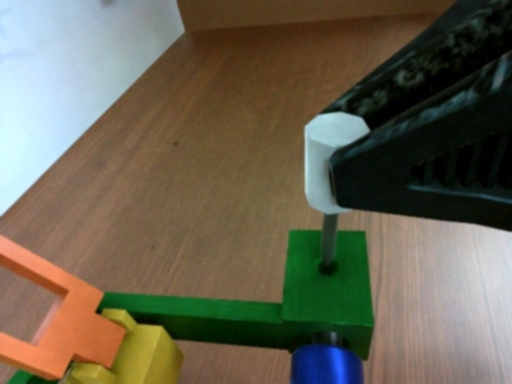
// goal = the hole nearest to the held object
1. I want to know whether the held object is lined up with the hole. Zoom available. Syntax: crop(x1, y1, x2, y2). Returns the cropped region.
crop(280, 190, 380, 290)
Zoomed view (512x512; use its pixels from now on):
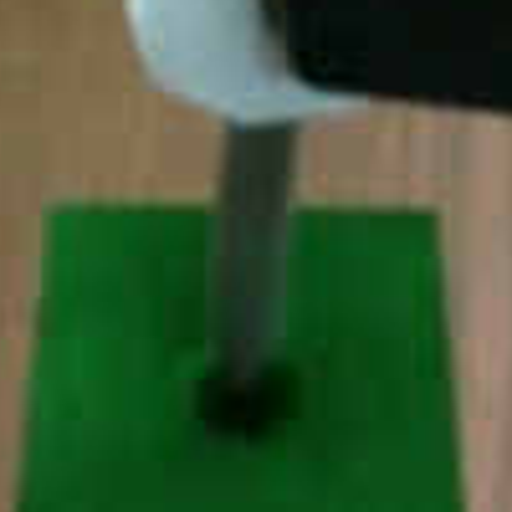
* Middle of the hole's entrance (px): (237, 388)
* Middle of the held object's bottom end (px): (241, 376)
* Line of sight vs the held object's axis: 36°
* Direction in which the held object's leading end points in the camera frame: [0.10, 0.73, 0.68]
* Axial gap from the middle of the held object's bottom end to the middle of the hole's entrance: 1 mm
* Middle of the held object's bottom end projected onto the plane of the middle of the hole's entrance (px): (241, 387)

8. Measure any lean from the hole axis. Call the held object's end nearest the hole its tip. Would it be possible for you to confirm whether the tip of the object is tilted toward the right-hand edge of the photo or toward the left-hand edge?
It is tilted toward the left-hand edge.

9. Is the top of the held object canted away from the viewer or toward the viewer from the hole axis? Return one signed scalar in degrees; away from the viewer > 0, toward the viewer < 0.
1

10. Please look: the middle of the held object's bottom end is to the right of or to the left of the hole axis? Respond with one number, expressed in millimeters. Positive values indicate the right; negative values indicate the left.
0

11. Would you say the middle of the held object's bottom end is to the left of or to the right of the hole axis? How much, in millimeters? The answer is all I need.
0 mm
